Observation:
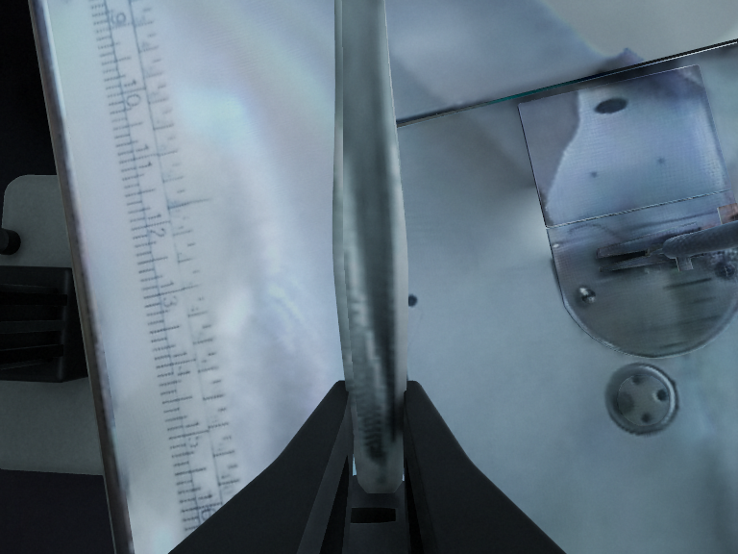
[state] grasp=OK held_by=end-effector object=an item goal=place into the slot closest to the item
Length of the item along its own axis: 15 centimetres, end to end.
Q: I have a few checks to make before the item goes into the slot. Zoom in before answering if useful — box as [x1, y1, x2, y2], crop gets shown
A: [320, 274, 600, 554]
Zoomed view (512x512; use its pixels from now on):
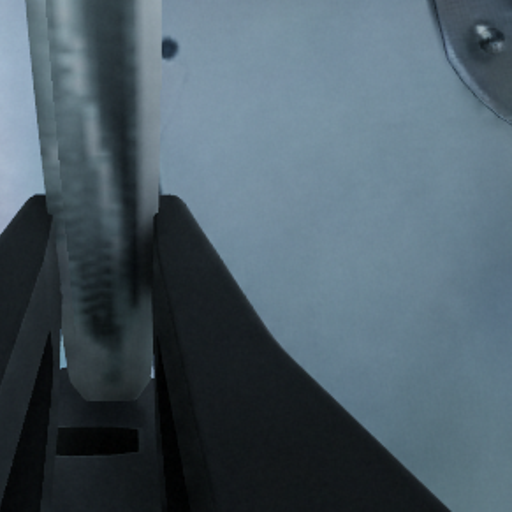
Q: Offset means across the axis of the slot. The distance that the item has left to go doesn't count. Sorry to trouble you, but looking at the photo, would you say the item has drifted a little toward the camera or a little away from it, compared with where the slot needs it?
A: away
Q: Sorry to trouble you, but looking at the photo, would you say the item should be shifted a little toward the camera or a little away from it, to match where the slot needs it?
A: toward
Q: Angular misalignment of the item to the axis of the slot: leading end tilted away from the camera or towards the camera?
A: Away
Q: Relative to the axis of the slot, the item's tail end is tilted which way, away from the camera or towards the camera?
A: Towards
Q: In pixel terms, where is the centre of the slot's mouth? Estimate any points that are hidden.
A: (90, 440)
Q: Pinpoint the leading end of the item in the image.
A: (110, 388)
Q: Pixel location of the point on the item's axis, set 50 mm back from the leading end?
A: (103, 163)
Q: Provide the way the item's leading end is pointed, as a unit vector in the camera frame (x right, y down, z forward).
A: [0.03, 0.74, 0.67]
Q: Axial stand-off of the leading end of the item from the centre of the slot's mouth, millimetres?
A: 3.9 mm
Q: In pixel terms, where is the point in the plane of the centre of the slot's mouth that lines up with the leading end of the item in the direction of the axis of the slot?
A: (111, 410)
